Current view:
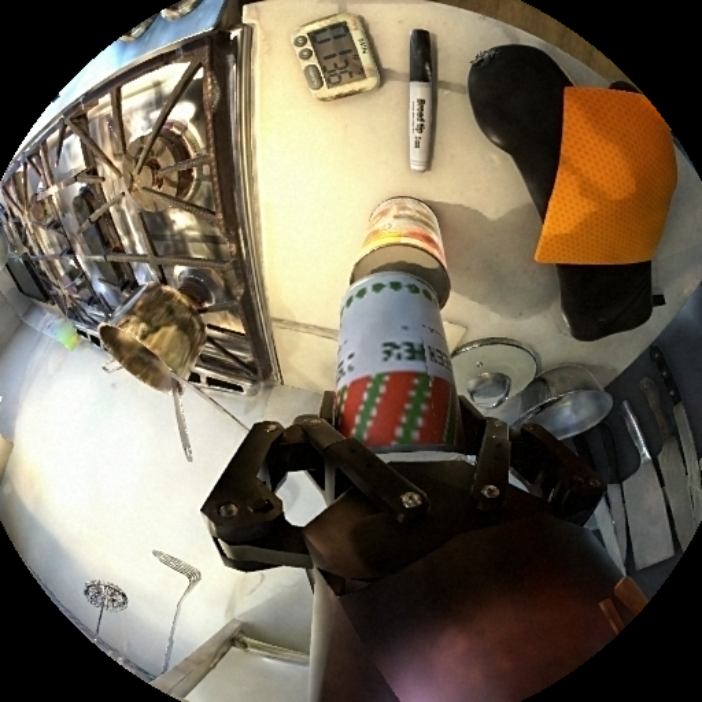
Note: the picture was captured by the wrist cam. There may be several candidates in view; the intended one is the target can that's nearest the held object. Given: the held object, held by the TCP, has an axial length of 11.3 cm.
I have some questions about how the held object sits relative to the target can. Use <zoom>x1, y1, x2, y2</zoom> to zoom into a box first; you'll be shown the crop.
<zoom>240, 190, 550, 500</zoom>
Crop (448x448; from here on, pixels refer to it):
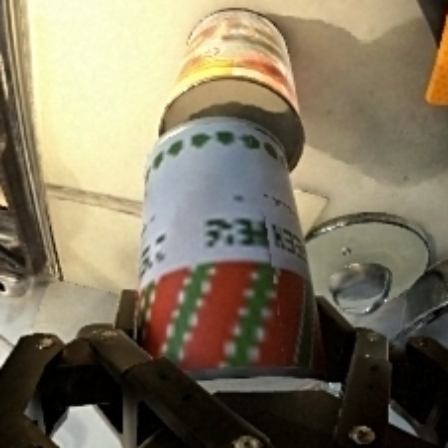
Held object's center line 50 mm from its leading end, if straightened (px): [205, 249]
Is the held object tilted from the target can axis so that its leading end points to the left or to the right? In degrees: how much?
Left, 9.0 deg
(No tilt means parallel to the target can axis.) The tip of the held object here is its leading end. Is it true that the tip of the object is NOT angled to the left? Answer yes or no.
no
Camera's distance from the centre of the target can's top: 20.0 cm
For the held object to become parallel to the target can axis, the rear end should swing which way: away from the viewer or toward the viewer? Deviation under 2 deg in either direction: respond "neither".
Toward
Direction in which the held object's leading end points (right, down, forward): [0.03, -0.82, 0.57]
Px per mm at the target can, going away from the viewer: 1.6
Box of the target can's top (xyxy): [158, 76, 304, 195]
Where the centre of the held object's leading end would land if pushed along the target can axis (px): [217, 162]
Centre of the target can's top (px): [231, 142]
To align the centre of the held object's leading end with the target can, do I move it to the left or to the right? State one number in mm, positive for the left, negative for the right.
-6.1
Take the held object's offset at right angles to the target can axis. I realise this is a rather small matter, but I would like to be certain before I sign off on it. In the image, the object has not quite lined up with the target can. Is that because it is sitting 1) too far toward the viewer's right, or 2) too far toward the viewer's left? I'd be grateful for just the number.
2
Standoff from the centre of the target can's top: 8.1 mm
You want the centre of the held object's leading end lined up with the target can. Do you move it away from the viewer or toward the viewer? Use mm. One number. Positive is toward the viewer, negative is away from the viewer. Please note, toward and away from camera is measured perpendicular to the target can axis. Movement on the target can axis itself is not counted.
14.6
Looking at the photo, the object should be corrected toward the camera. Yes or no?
Yes
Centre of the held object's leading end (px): [216, 172]
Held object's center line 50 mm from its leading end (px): [222, 255]
